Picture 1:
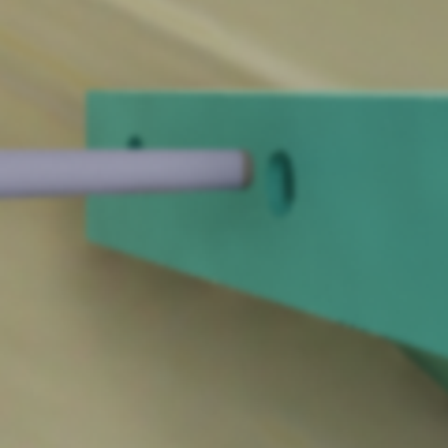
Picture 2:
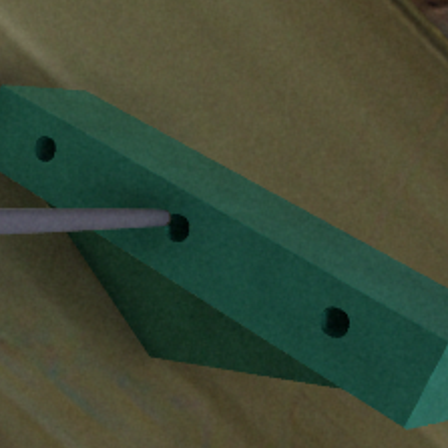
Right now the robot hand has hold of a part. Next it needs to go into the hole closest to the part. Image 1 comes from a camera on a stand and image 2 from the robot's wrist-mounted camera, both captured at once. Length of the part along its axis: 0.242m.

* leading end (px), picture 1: (247, 169)
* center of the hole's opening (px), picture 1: (279, 183)
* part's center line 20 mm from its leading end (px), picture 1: (51, 173)
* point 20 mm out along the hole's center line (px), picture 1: (83, 188)
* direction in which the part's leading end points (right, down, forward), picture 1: [0.93, -0.02, 0.37]
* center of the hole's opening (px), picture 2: (177, 228)
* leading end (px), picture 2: (164, 217)
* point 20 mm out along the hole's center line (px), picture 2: (126, 229)
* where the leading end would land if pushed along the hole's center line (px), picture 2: (170, 217)
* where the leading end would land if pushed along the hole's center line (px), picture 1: (268, 168)
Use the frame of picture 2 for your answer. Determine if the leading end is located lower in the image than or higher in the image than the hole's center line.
higher
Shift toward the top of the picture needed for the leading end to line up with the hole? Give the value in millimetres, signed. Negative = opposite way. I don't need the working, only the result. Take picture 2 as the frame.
-2.5
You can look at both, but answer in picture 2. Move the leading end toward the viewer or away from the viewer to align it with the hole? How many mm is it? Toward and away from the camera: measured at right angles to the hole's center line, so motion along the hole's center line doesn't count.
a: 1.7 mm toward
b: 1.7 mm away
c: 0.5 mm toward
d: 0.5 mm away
a
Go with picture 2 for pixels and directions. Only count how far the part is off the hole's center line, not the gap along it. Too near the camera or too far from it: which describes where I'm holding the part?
Too far from it.
